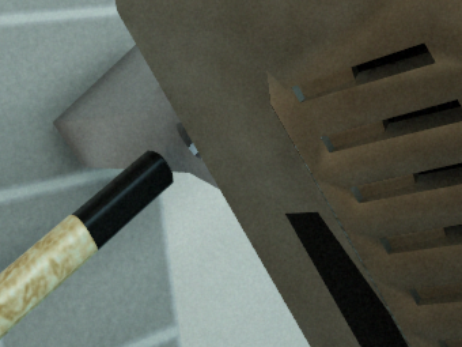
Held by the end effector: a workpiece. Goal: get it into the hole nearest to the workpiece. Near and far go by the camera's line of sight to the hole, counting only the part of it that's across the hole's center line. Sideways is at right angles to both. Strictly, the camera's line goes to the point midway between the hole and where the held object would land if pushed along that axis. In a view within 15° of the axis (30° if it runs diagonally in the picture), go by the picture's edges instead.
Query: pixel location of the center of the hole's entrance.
[199, 142]
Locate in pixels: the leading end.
[162, 164]
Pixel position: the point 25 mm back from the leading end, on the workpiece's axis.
[56, 256]
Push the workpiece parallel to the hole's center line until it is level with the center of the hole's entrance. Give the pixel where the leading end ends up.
[176, 148]
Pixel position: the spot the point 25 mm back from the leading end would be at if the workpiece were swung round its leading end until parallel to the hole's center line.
[69, 269]
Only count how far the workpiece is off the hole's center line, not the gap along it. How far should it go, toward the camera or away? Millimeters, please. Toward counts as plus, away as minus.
+8.9 mm
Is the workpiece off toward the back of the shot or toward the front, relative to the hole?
Toward the back
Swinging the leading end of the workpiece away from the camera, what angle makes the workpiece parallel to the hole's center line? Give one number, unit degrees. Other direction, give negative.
5
